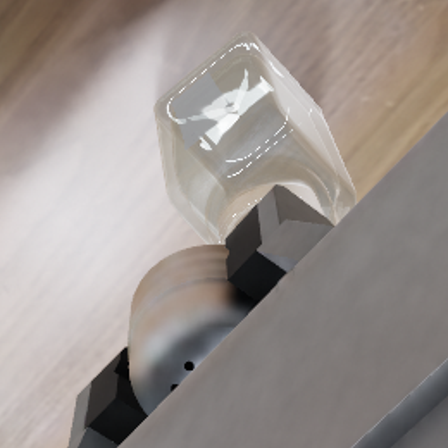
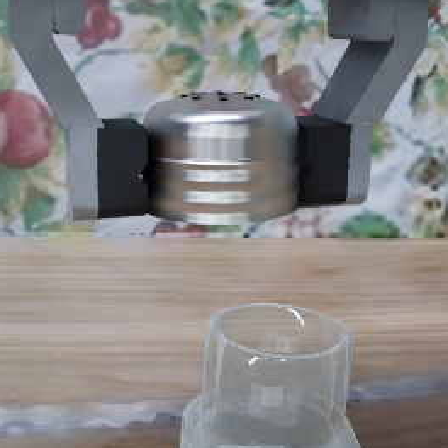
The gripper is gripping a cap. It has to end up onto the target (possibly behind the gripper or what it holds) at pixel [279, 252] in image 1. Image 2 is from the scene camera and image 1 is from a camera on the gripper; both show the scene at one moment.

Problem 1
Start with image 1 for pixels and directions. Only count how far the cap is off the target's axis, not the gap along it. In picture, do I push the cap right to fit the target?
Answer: Yes

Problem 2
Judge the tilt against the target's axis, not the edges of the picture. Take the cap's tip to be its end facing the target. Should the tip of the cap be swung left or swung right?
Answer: It should be swung left.

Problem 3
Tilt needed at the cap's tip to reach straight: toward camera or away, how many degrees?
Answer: Away, 3°

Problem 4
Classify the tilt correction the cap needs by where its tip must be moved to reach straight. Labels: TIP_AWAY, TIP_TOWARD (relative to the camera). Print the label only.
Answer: TIP_AWAY
